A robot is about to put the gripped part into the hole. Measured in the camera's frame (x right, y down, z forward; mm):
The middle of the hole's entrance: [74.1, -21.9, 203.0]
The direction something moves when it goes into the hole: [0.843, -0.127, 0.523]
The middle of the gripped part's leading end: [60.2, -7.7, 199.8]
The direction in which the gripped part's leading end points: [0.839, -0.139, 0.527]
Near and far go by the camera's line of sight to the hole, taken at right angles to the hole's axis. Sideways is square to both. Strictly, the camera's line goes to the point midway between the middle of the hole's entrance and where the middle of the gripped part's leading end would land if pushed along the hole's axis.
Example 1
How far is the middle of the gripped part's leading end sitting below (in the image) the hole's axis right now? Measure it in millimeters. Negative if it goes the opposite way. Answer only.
12.2
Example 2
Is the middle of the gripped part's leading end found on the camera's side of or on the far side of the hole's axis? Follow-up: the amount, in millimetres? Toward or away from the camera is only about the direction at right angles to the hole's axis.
5.2 mm to the far side
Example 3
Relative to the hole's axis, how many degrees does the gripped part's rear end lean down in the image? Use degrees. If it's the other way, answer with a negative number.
0.7
